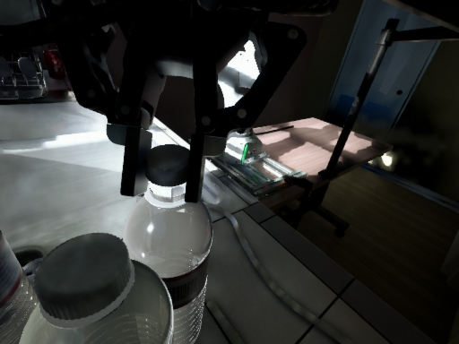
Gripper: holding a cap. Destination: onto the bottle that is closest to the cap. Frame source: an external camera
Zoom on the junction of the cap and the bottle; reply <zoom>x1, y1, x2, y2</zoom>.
<zoom>130, 110, 230, 210</zoom>
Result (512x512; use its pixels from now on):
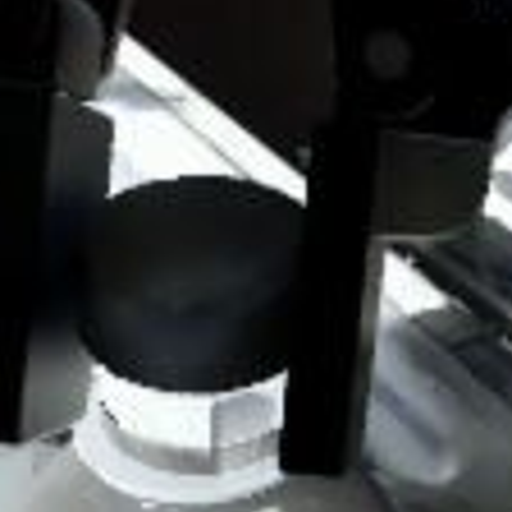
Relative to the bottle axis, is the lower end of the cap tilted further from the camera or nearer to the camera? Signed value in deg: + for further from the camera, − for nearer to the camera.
7
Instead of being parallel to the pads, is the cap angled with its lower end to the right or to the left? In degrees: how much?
0°
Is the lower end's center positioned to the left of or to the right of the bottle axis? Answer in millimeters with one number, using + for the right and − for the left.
0.2
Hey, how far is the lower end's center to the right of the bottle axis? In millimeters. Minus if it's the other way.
0.2
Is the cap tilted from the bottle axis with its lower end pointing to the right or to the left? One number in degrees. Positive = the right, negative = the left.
3
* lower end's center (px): [205, 313]
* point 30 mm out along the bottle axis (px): [202, 114]
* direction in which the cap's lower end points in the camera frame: [-0.11, 0.78, 0.62]
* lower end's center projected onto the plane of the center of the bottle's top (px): [205, 341]
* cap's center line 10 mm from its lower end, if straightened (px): [205, 240]
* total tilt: 8°
